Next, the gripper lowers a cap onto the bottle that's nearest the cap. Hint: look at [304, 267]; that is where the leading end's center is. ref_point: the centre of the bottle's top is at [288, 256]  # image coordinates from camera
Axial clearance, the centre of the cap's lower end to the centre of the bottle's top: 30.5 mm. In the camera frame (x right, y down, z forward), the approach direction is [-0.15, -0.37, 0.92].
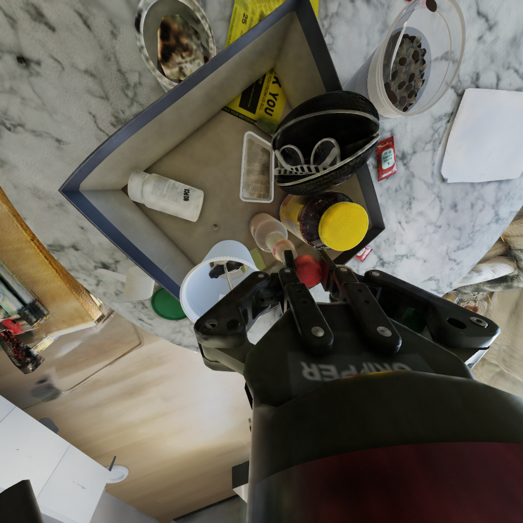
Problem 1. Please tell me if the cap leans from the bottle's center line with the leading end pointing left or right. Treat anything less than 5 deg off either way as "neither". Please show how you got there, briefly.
Leading end at [304, 267]
10 mm back along its center line: [306, 272]
If it were straight, that would be at [308, 271]
The difference has a component of 2.0 px left
At about 1.12 px/mm, that's 2.0 / 1.12 = 1.8 mm
Its rear end leans asin(1.8 / 10) = 10° that way, so its leading end points right
So: right
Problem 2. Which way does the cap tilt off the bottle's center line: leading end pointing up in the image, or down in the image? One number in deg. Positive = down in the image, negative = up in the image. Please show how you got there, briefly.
Leading end at [304, 267]
10 mm back along its center line: [306, 272]
If it were straight, that would be at [308, 271]
The difference has a component of 0.9 px down in the image
At about 1.07 px/mm, that's 0.9 / 1.07 = 0.8 mm
Its rear end leans asin(0.8 / 10) = 5° that way, so its leading end points up in the image
So: -5
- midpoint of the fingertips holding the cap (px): [302, 259]
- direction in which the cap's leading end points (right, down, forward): [0.03, -0.45, 0.89]
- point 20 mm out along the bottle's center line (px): [295, 263]
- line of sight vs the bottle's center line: 27 deg
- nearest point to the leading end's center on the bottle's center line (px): [298, 268]
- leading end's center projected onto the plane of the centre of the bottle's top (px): [293, 255]
